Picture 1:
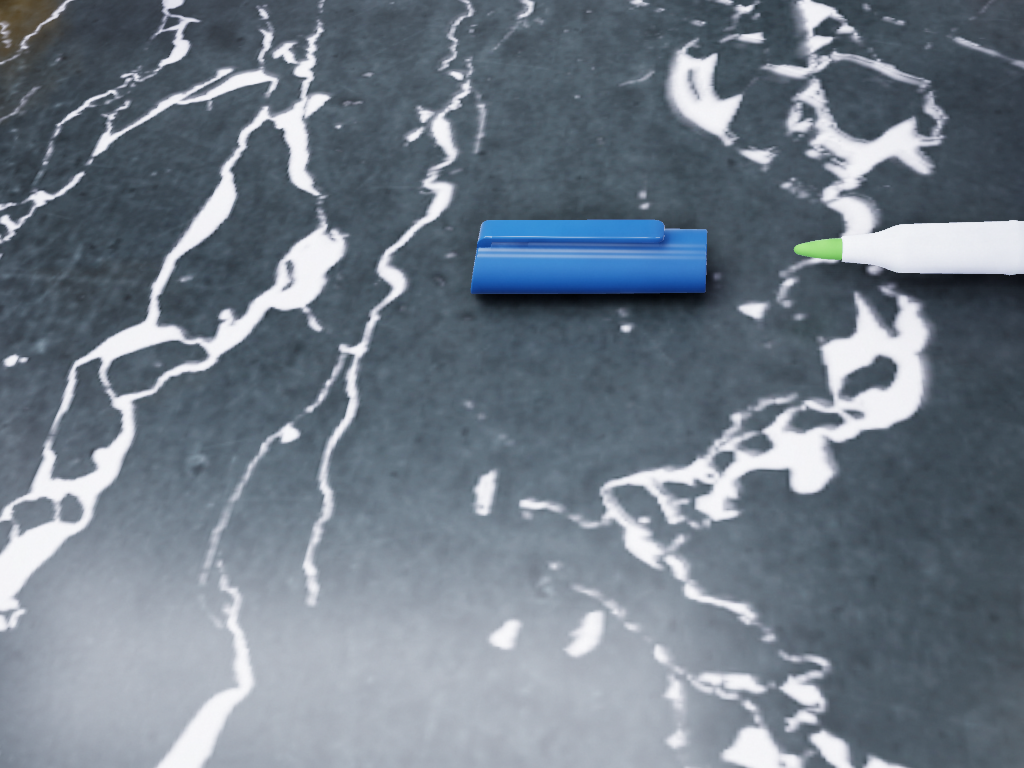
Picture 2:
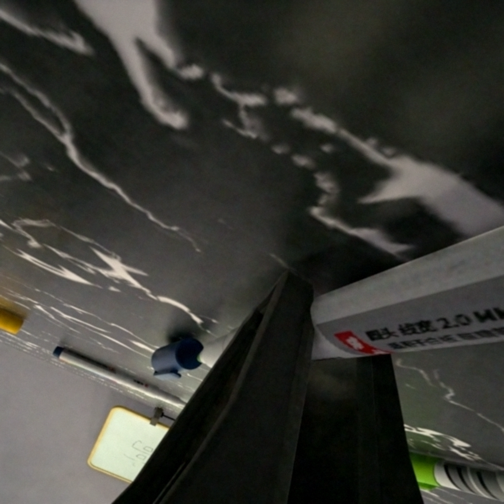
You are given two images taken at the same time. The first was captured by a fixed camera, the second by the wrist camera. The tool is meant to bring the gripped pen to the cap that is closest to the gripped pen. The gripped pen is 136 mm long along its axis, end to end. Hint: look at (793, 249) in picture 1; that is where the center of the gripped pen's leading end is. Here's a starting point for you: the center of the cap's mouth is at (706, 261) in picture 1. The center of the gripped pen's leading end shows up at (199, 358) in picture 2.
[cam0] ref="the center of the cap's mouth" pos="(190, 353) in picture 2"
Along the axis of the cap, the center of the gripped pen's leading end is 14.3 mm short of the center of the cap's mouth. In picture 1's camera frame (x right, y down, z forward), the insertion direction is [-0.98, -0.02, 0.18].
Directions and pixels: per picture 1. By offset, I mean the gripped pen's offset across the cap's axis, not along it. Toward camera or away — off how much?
1.8 mm toward the camera.
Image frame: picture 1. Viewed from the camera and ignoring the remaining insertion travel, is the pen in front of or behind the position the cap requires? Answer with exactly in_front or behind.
in_front
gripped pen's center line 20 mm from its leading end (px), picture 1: (919, 248)
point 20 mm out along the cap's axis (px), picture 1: (827, 261)
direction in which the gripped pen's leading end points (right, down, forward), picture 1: [-0.98, -0.01, 0.17]
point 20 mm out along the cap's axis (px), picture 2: (208, 349)
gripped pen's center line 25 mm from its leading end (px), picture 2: (226, 351)
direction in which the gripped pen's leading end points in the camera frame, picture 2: [-0.39, 0.29, 0.87]
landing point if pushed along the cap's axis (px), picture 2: (186, 360)
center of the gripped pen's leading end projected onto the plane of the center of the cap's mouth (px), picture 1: (706, 249)
